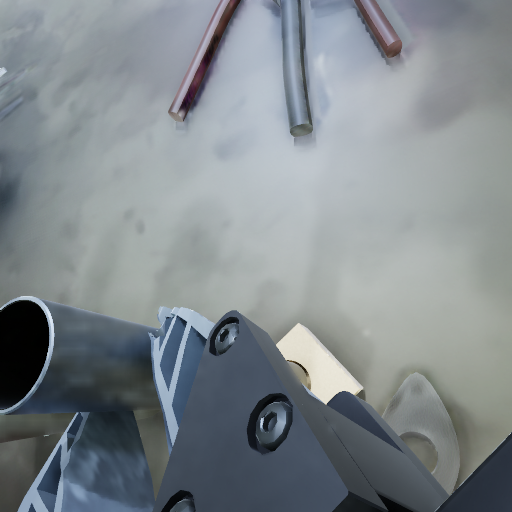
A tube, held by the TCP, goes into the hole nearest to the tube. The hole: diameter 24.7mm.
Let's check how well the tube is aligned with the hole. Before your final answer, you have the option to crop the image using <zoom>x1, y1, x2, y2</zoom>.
<zoom>250, 330, 350, 430</zoom>
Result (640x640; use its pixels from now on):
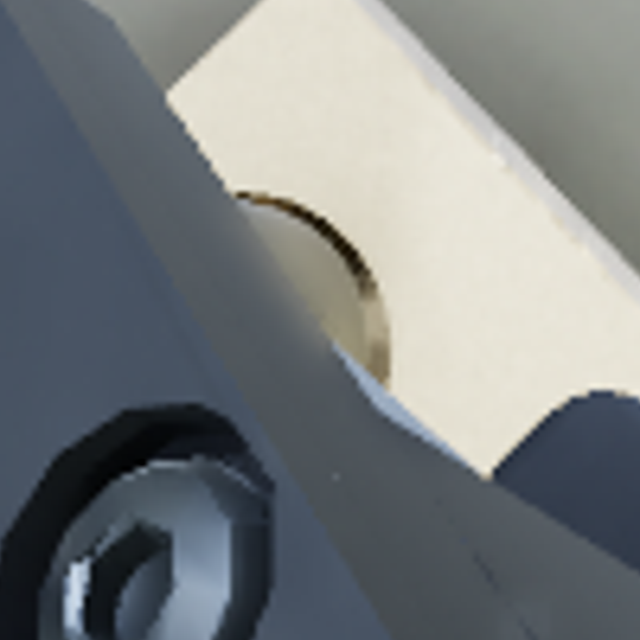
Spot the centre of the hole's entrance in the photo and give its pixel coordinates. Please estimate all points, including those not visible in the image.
[245, 344]
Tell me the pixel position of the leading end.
[242, 340]
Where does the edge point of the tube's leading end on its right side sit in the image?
[369, 340]
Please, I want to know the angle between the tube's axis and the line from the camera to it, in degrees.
20°
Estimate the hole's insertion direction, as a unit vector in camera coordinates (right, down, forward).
[0.30, 0.28, 0.91]
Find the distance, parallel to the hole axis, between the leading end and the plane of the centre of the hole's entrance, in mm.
Can't tell exactly when looking along the axis: about 0 to 12 mm. A side view would settle it.
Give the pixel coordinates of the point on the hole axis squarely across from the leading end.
[238, 344]
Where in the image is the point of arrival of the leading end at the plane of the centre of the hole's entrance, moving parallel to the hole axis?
[249, 339]
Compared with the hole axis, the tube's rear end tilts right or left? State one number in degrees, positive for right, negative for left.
-6
